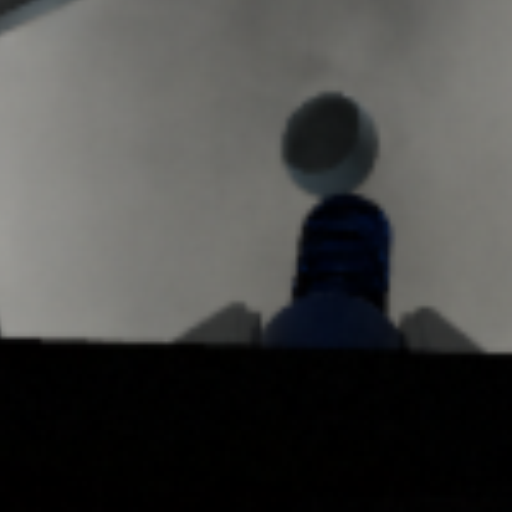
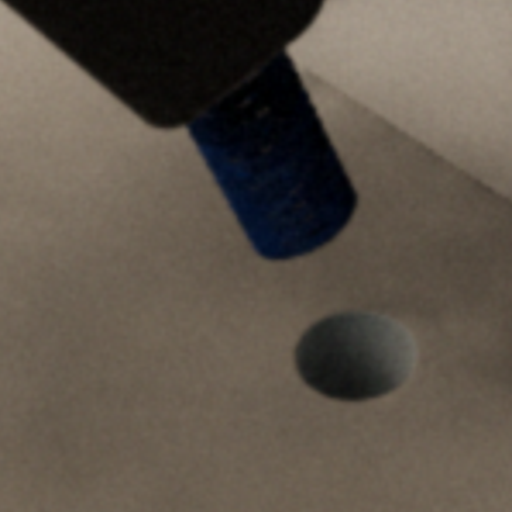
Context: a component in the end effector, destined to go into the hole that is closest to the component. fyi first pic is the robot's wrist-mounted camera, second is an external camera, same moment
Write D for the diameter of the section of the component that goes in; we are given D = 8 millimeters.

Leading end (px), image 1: [346, 234]
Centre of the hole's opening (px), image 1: [330, 145]
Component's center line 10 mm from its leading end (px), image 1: [338, 308]
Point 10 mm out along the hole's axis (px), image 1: [346, 166]
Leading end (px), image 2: [304, 219]
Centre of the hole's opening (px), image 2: [357, 353]
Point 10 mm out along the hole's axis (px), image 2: [363, 262]
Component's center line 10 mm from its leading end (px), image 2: [249, 112]
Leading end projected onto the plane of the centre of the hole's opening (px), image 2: [299, 363]
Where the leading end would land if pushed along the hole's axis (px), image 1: [322, 195]
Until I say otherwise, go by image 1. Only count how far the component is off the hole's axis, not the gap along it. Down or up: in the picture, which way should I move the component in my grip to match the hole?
up
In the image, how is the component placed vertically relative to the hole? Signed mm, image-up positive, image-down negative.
-4.4 mm
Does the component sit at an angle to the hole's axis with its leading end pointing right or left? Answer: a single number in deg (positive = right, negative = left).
12
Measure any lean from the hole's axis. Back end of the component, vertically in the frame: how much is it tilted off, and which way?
20°, down
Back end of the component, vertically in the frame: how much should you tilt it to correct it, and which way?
20°, up
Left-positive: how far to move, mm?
-0.7 mm
